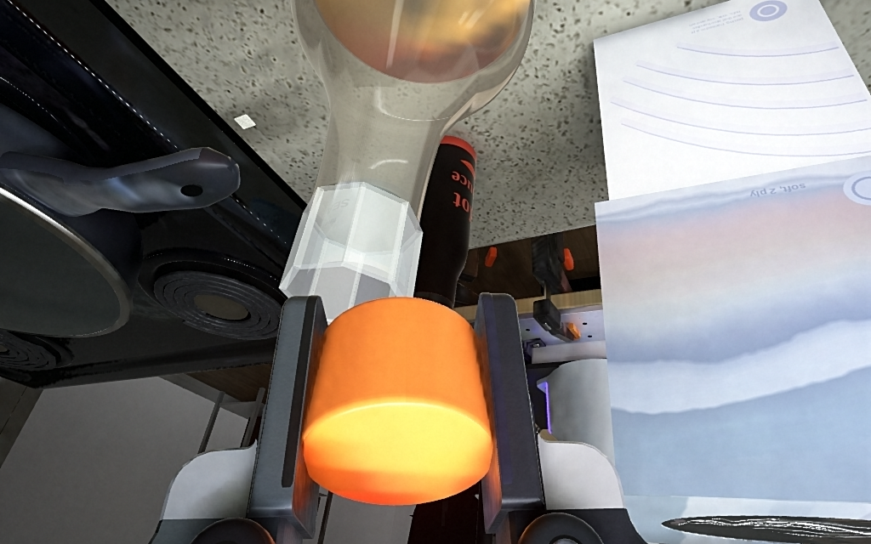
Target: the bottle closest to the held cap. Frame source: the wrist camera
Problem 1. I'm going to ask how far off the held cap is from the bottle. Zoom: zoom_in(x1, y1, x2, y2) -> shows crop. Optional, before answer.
zoom_in(200, 110, 610, 520)
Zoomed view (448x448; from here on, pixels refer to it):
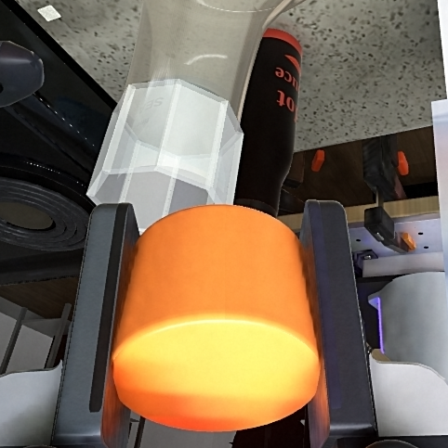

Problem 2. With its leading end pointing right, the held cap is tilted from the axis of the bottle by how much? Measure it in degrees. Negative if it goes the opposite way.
-4.9

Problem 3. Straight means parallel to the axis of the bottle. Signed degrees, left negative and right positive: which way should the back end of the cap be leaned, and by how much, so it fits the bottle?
-4.9°

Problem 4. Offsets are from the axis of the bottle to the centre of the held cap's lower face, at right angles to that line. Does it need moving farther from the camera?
No.

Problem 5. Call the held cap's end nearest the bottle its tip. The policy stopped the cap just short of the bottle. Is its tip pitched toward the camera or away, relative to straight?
Its tip is pitched away from the camera.

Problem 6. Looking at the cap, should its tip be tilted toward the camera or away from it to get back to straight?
toward

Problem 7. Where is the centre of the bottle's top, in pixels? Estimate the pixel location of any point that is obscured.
(159, 205)

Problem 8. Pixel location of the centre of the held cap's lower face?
(219, 264)

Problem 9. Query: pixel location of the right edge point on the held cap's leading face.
(303, 274)

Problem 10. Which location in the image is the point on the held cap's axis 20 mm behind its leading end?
(217, 367)

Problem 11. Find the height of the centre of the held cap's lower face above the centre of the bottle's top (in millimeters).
8 mm

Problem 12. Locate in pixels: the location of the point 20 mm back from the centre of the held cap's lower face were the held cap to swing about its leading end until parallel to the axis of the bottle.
(200, 381)

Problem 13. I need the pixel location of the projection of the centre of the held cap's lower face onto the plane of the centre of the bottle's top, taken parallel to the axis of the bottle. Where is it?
(225, 225)
